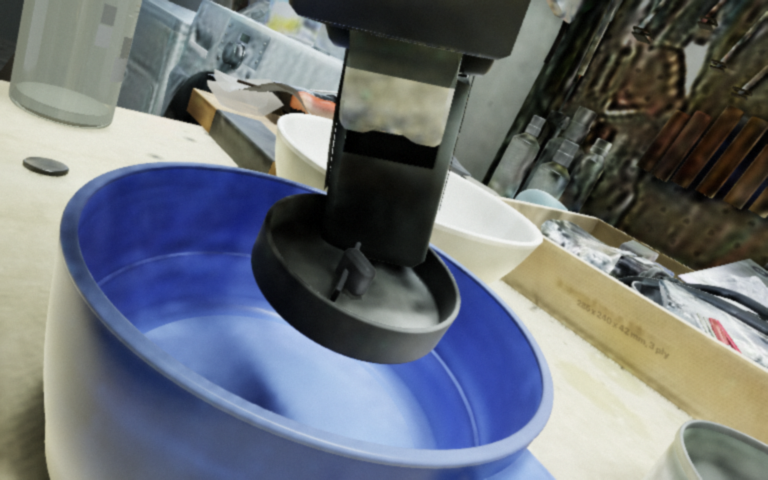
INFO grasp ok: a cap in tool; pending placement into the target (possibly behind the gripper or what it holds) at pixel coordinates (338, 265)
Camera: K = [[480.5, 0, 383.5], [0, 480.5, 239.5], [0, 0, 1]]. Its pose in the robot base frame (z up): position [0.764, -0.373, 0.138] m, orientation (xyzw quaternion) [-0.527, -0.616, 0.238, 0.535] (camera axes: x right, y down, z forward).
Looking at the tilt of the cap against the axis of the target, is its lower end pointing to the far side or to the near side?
Far side

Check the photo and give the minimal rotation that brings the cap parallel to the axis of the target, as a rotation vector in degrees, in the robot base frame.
[1, -8, 0]

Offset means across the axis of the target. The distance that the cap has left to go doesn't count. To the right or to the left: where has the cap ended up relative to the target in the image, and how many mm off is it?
To the right, 3.9 mm

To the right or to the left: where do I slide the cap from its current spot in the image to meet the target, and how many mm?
To the left, 3.9 mm

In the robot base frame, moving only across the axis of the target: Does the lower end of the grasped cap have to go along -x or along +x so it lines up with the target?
-x

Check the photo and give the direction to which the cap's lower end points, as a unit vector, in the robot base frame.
[-0.15, -0.02, -0.99]

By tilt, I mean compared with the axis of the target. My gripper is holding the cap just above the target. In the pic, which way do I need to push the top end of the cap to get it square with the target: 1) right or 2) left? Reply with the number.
2

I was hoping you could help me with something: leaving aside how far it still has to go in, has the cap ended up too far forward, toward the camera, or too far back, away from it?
forward

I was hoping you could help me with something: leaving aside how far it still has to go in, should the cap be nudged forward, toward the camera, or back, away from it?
back
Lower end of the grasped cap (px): x=350, y=286
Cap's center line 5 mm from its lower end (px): x=361, y=266
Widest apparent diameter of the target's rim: 497 px
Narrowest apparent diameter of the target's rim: 219 px
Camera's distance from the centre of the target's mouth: 11.1 cm
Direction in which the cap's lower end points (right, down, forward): [-0.44, 0.78, 0.44]
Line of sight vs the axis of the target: 66.6 degrees
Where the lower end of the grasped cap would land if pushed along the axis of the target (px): x=338, y=310
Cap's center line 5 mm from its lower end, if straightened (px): x=360, y=264
